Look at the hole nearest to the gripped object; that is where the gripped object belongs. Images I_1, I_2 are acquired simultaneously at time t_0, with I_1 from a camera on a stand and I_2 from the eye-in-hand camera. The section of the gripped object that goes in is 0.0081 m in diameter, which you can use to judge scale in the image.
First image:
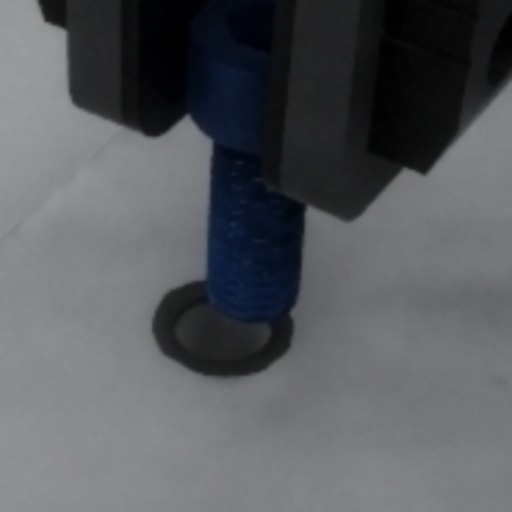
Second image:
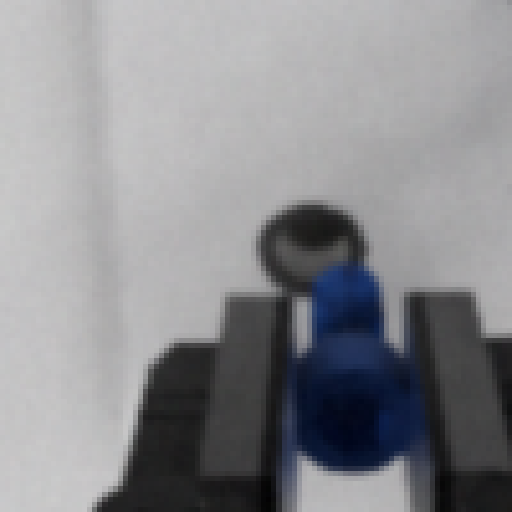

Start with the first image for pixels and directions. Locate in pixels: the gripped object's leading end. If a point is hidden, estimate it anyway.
(252,294)

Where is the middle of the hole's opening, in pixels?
(222,326)

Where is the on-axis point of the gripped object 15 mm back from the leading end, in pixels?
(259,159)

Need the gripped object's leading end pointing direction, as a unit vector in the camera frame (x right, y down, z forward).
[0.01, 0.76, 0.65]

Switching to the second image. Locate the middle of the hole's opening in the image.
(312,252)

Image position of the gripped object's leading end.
(346,294)

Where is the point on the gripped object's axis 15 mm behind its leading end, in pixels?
(348,358)

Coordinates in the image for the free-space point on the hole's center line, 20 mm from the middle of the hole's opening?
(309,329)

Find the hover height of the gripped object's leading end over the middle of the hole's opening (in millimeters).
7.4 mm

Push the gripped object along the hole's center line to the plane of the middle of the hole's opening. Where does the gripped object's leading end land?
(346,267)

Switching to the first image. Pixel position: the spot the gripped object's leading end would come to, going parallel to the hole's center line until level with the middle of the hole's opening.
(249,356)

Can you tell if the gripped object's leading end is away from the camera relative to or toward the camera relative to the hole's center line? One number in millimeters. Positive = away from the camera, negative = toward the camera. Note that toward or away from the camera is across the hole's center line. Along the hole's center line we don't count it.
-3.8

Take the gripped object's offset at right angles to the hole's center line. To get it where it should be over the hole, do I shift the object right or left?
left

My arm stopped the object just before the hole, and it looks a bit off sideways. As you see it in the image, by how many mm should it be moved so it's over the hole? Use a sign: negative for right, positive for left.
+2.5 mm
